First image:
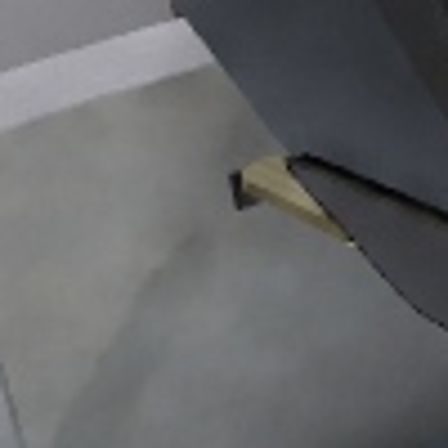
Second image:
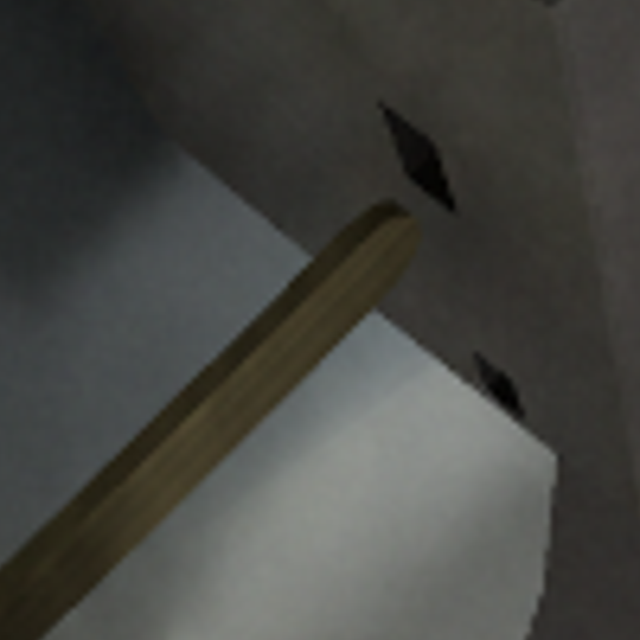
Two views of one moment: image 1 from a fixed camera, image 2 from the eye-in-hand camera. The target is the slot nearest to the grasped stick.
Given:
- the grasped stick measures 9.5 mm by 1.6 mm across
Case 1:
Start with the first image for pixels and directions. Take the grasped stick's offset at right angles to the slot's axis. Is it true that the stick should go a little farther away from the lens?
Yes
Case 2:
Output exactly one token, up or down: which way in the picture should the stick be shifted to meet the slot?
down
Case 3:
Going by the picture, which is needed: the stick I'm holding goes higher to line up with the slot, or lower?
lower
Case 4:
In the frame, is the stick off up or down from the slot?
up
